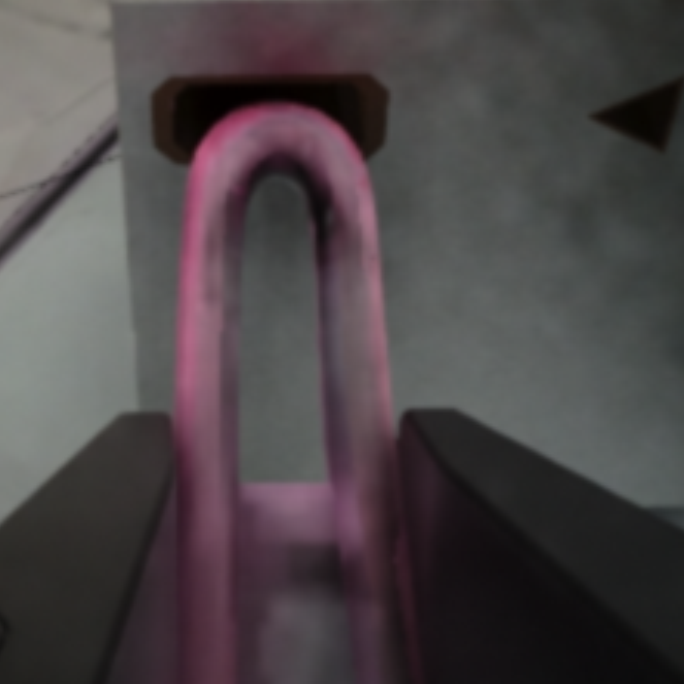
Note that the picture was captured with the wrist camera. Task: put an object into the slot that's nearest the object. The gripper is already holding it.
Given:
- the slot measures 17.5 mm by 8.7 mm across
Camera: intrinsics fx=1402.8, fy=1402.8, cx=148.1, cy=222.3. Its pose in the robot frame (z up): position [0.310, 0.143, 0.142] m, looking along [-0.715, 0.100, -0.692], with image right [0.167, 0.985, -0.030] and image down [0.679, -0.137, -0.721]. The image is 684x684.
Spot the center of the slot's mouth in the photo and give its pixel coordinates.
x=269, y=121
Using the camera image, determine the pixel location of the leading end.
x=274, y=114
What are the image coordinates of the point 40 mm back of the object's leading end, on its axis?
x=291, y=566
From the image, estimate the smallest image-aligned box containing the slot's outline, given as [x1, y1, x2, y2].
[171, 82, 367, 157]
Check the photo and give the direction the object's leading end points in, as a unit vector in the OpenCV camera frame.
[0.01, -0.89, 0.45]
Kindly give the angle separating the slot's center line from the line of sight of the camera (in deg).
40 degrees
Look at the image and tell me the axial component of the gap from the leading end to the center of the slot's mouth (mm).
1 mm
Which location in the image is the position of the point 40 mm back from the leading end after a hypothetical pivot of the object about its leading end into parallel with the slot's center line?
x=298, y=487
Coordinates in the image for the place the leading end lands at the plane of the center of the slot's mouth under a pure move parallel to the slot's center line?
x=273, y=105
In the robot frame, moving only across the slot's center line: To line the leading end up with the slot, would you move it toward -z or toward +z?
-z
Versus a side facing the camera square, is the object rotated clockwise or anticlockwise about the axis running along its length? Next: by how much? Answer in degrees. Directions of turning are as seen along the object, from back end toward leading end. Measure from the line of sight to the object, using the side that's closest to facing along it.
clockwise, 4 degrees
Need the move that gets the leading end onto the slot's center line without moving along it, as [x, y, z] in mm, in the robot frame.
[-0.1, -0.3, -1.8]
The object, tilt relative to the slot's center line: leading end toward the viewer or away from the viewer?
toward
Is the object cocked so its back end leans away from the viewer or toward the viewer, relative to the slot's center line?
away
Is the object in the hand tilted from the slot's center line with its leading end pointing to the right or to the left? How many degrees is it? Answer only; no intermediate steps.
right, 1 degree
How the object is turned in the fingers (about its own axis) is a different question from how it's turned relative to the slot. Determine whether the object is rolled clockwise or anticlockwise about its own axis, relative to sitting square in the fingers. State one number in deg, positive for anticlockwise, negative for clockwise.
1
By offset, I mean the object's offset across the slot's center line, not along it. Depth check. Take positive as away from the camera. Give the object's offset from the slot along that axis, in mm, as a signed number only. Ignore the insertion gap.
-2
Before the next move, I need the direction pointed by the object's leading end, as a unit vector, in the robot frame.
[-0.93, 0.18, 0.33]
